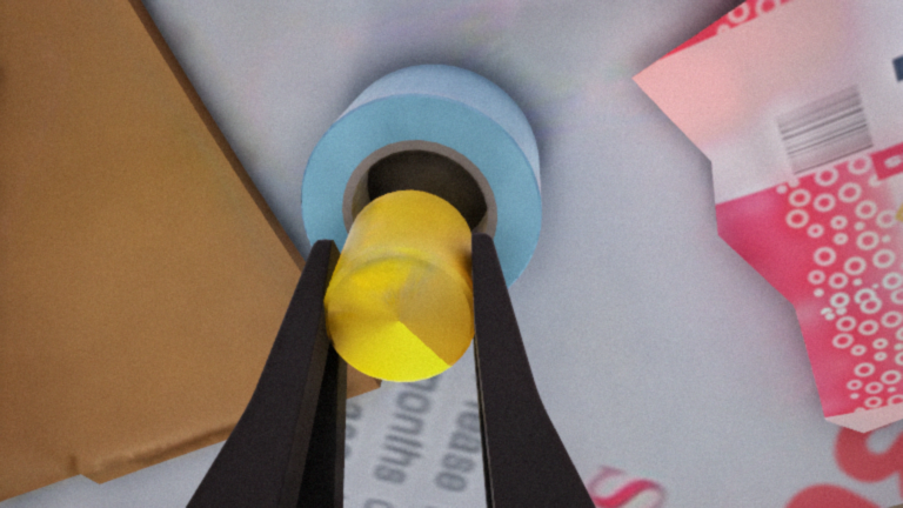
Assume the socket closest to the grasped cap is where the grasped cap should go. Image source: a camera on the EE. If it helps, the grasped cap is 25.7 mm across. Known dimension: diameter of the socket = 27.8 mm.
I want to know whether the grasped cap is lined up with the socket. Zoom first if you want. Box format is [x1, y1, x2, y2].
[190, 80, 520, 410]
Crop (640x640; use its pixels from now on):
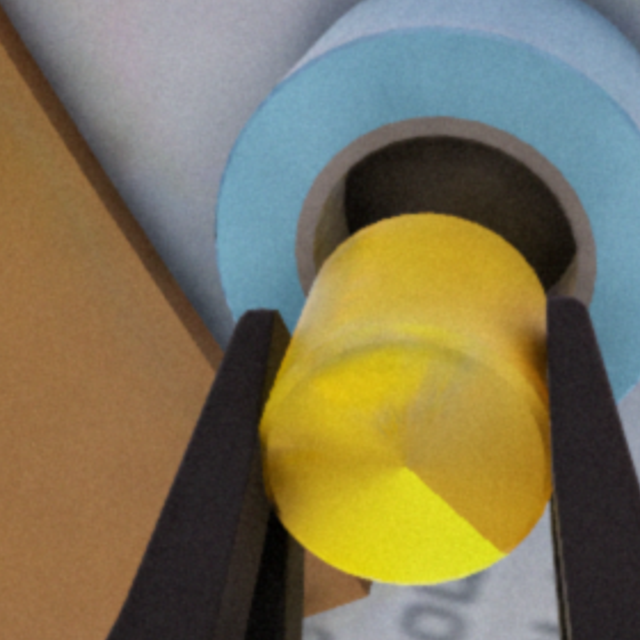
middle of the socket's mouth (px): (444, 263)
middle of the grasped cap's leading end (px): (428, 329)
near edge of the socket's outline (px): (486, 143)
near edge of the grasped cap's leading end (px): (466, 219)
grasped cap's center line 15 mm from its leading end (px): (417, 392)
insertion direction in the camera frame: [0.10, -0.44, 0.89]
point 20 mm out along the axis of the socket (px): (414, 349)
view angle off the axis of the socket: 24.6°
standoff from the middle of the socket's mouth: 2.6 mm
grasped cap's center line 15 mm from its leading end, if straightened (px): (404, 398)
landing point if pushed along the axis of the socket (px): (431, 318)

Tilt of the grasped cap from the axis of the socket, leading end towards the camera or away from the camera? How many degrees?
3.7° away

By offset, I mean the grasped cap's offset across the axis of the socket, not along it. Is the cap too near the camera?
No

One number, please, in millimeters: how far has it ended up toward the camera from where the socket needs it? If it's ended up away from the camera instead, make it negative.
-6.7 mm
